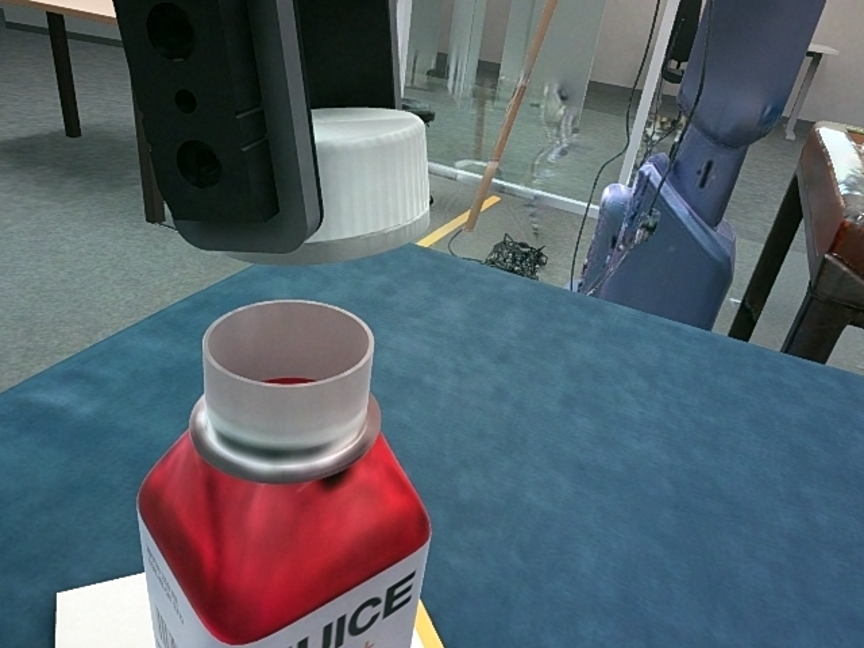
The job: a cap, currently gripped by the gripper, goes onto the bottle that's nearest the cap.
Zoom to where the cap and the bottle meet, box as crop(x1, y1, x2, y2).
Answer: crop(60, 80, 510, 530)
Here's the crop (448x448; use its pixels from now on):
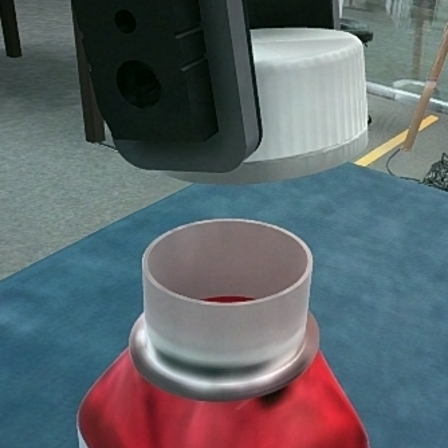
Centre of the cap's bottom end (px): (263, 147)
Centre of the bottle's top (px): (229, 256)
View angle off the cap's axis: 73 deg
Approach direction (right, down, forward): [-0.12, 0.86, 0.50]
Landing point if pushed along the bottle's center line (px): (259, 251)

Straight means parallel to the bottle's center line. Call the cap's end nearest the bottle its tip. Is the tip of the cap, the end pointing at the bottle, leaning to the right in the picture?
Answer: Yes

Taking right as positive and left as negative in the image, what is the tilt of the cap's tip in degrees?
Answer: 9°

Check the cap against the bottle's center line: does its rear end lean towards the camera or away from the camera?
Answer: Away

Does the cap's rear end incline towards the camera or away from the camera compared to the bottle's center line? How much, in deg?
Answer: Away, 5 deg

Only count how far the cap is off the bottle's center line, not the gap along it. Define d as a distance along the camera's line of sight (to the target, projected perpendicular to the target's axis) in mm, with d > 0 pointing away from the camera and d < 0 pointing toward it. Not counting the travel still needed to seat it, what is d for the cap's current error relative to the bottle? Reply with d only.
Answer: 2.5
